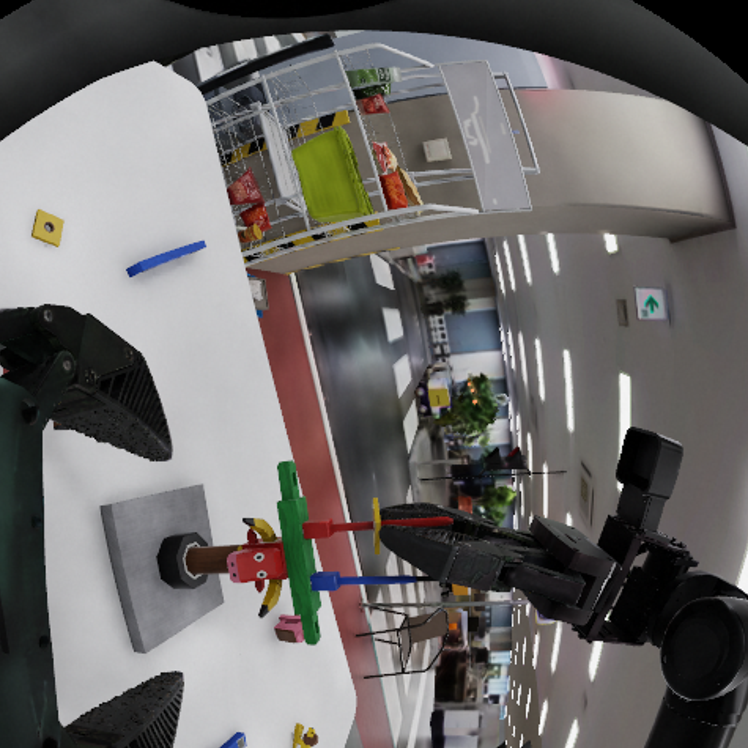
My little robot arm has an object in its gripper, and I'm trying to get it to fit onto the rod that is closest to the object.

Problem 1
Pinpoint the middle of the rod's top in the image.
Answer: [331, 528]

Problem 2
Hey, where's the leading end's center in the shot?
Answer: [373, 526]

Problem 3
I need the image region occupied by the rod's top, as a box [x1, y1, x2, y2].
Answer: [327, 518, 335, 538]

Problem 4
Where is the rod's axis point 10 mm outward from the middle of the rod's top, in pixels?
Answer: [344, 527]

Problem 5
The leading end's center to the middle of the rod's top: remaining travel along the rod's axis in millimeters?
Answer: 32.0 mm

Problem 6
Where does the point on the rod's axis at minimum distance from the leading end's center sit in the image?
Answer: [374, 525]

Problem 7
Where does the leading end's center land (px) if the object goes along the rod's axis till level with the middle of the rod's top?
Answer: [330, 528]

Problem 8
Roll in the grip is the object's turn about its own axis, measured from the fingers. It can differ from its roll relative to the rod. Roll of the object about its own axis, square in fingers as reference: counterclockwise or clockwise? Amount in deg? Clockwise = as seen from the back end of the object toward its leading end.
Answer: counterclockwise, 19°

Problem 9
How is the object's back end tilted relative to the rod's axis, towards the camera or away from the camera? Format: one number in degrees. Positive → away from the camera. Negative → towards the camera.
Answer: 18

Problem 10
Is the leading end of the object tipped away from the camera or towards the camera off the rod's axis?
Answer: towards

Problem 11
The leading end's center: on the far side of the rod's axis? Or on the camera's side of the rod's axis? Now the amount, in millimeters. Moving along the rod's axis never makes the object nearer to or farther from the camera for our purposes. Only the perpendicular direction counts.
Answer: Unclear from this view: somewhere between 6.0 mm to the camera's side and 8.0 mm to the far side. I'd look again from closer, or from another side.

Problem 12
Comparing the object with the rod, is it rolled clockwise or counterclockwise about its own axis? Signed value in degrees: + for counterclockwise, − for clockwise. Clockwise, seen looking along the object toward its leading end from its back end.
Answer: 27

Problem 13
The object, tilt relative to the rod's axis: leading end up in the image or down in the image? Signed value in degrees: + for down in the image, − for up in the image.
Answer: -2
